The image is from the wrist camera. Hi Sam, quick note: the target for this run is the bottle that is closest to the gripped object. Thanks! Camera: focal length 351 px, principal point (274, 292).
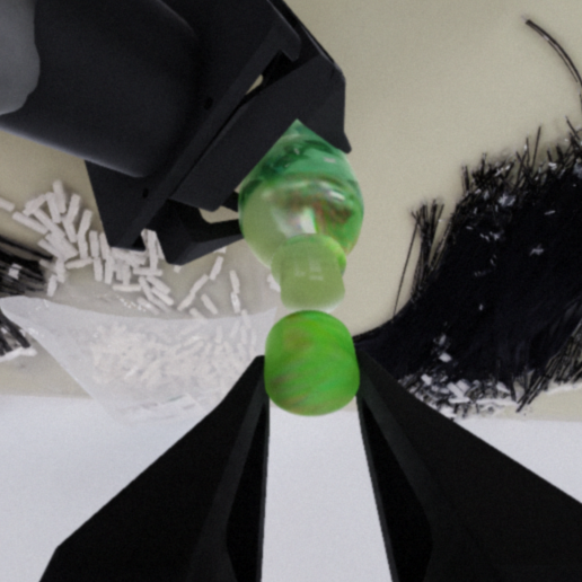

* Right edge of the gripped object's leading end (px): (351, 341)
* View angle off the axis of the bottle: 43°
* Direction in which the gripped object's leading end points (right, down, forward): [0.03, -0.50, 0.87]
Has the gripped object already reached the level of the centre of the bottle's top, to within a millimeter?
No
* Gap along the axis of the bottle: 18.9 mm
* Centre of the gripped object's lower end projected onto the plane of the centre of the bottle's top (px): (304, 307)
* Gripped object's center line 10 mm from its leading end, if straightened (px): (310, 369)
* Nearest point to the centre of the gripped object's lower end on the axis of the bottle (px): (317, 332)
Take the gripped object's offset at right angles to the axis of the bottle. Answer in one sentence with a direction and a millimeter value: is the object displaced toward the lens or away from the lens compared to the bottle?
It is displaced 6.0 mm away from the lens.
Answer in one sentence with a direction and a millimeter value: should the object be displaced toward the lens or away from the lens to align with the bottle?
It should be displaced 6.0 mm toward the lens.
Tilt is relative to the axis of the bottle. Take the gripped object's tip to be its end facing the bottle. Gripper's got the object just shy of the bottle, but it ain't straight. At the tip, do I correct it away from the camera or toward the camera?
Toward
